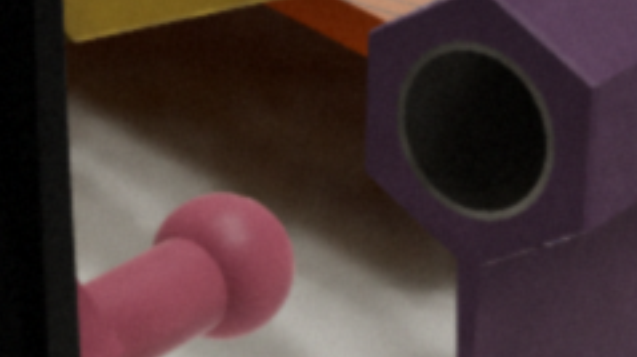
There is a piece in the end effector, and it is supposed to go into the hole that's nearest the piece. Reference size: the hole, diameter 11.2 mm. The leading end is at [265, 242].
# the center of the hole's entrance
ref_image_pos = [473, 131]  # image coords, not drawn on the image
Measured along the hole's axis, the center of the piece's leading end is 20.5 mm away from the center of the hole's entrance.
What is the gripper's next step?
Move the piece 2 mm towards the camera. Then guide it straight in.

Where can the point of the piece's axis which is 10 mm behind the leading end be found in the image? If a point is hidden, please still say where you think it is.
[164, 297]

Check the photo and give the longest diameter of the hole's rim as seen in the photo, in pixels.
168 px

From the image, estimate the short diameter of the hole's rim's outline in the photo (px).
134 px

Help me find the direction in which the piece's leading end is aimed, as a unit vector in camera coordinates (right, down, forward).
[0.63, -0.38, 0.68]

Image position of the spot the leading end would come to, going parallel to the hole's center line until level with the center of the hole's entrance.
[448, 142]
